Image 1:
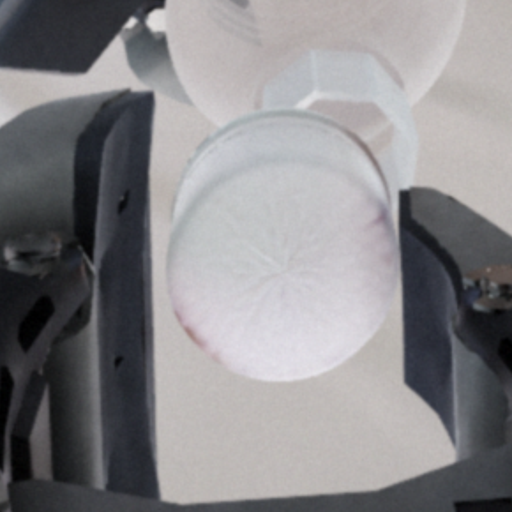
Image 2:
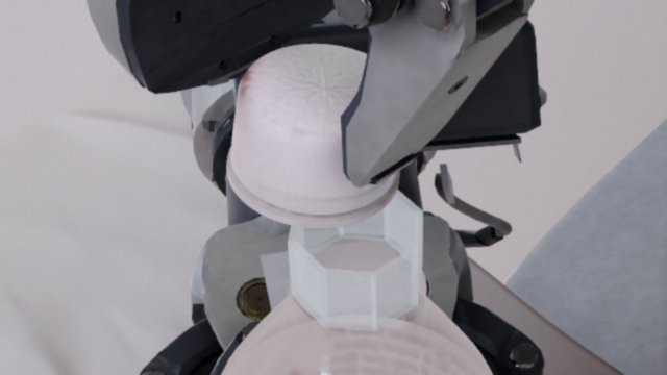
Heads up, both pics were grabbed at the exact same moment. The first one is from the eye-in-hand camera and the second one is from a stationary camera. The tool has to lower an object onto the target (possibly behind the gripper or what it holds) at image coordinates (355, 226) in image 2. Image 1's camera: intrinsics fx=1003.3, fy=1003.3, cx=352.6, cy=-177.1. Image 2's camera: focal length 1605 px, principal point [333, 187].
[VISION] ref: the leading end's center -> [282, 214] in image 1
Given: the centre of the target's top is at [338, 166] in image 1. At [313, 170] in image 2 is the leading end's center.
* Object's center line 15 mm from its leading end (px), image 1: [283, 260]
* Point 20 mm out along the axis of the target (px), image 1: [347, 238]
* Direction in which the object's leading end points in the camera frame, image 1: [-0.08, -0.04, 1.00]
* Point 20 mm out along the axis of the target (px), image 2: [353, 153]
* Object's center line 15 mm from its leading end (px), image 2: [318, 109]
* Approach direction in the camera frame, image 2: [0.02, 0.70, 0.72]
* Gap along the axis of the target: 10.1 mm
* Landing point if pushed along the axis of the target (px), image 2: [314, 206]
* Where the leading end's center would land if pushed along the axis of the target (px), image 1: [281, 179]
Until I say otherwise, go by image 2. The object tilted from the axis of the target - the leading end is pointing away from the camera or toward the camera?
Toward
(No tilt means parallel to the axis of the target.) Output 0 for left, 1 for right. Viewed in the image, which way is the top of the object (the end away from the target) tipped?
1
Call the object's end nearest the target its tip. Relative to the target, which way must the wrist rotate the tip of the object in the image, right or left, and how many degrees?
Right, 6 degrees
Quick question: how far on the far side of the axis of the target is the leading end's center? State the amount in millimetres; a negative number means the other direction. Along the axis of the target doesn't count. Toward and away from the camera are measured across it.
5.6
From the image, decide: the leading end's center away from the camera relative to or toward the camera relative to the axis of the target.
Away
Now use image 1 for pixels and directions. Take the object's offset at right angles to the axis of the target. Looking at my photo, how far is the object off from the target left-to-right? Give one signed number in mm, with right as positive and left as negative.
-9.5 mm
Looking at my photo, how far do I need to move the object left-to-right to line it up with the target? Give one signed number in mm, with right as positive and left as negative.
+9.5 mm
